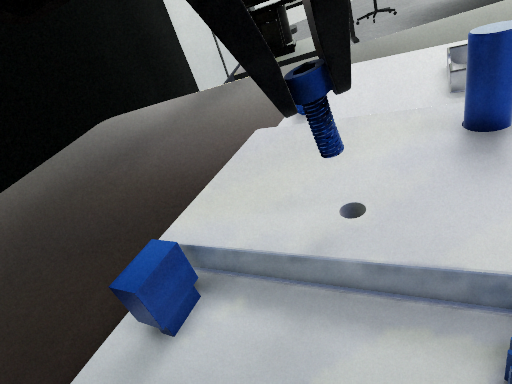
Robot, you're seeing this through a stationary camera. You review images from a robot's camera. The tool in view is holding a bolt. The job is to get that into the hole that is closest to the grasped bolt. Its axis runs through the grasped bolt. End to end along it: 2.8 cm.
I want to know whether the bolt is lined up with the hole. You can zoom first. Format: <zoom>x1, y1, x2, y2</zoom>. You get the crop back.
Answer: <zoom>210, 60, 450, 300</zoom>
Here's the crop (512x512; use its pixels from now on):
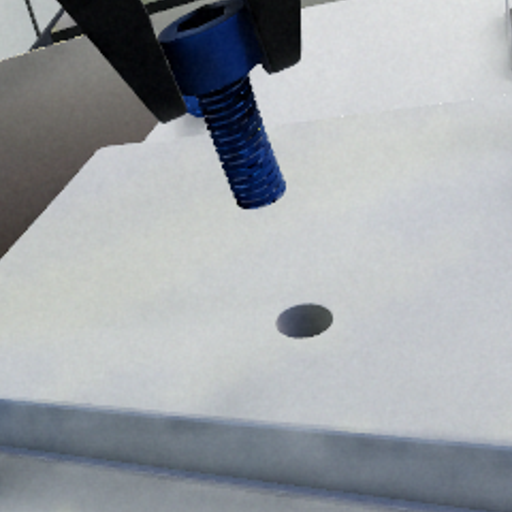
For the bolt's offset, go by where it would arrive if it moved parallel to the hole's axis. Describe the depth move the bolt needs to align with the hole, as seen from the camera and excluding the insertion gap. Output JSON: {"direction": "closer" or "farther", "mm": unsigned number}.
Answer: {"direction": "closer", "mm": 3.6}
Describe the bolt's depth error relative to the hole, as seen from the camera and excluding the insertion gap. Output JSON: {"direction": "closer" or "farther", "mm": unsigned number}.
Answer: {"direction": "farther", "mm": 3.6}
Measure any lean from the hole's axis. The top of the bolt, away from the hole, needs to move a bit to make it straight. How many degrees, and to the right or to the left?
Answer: 6.6° to the right
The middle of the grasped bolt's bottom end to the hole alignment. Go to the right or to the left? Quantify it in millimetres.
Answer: 2.6 mm right
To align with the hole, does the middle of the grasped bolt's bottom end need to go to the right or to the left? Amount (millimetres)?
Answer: 2.6 mm right
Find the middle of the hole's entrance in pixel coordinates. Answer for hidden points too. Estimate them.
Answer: (303, 320)
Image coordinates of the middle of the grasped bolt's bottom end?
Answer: (261, 196)
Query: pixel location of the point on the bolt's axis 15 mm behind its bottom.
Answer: (230, 108)
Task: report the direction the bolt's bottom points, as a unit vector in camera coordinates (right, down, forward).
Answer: [0.41, 0.77, 0.49]
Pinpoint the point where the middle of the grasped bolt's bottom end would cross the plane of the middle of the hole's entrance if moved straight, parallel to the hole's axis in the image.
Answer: (285, 309)
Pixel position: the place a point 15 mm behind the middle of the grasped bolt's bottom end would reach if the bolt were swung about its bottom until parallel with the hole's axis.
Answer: (242, 103)
